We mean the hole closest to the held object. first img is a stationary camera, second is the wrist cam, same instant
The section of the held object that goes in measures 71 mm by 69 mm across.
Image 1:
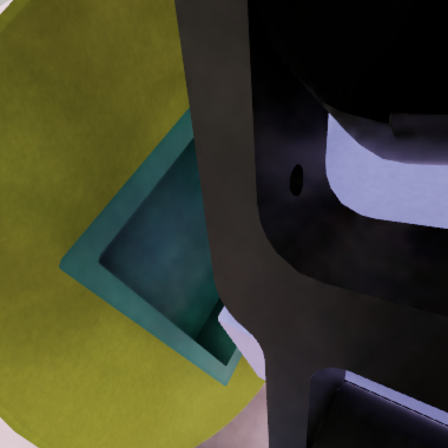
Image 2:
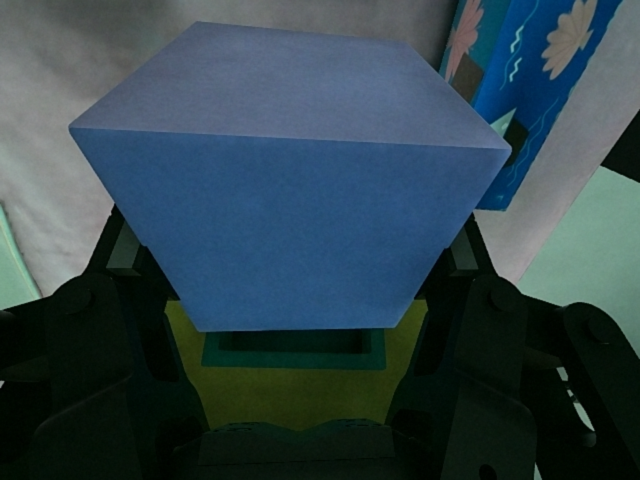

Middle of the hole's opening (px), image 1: (228, 243)
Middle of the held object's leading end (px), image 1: (289, 259)
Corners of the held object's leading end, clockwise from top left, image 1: (336, 84), (321, 235), (257, 376), (210, 317)
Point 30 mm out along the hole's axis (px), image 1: (305, 255)
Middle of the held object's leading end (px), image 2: (299, 251)
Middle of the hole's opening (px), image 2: (299, 275)
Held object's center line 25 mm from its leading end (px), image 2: (298, 208)
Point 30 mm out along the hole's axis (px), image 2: (298, 254)
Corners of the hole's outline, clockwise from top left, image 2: (239, 209), (364, 215), (371, 354), (216, 350)
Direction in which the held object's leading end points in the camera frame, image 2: [-0.04, 0.66, 0.75]
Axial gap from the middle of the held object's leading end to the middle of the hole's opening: 23.2 mm
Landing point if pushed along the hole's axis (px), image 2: (300, 268)
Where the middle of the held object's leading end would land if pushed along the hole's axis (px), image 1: (233, 250)
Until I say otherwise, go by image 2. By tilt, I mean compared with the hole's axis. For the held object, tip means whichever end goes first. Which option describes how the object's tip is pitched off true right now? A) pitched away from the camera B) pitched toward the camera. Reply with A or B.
B
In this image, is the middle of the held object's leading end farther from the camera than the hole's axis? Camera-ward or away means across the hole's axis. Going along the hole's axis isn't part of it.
Yes
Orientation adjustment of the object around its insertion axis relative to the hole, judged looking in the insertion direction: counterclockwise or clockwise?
clockwise
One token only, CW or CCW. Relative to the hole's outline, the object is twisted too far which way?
CCW
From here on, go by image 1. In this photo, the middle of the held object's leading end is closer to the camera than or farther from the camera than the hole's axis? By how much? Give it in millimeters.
3.1 mm farther
